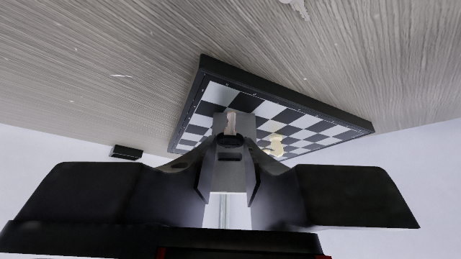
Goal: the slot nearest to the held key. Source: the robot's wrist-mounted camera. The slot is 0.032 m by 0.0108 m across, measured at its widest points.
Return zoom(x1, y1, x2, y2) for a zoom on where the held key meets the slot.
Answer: zoom(180, 70, 280, 170)
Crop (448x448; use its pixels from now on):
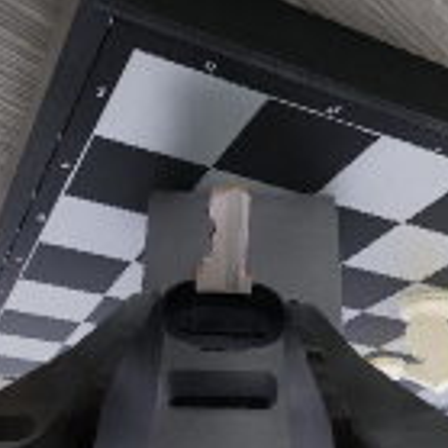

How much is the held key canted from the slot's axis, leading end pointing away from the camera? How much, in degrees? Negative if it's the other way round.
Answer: -1

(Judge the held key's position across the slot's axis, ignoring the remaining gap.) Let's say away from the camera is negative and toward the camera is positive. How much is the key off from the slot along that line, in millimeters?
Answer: -2 mm

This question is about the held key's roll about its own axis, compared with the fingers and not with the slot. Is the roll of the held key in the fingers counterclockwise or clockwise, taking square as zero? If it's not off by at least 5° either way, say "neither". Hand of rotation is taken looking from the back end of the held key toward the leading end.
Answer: neither
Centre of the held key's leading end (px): [222, 341]
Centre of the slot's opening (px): [219, 388]
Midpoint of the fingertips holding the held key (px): [223, 291]
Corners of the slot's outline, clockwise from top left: [162, 368], [277, 370], [278, 409], [159, 407]
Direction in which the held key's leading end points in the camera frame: [-0.01, 0.46, 0.89]
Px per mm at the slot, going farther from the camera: 3.6
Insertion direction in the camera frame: [-0.01, 0.43, 0.90]

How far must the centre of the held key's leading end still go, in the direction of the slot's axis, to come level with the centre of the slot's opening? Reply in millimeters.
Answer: Can't tell exactly from this far: roughly 17 to 37 mm. A closer look would help.
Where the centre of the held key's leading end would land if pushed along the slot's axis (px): [221, 382]
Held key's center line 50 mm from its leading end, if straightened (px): [224, 239]
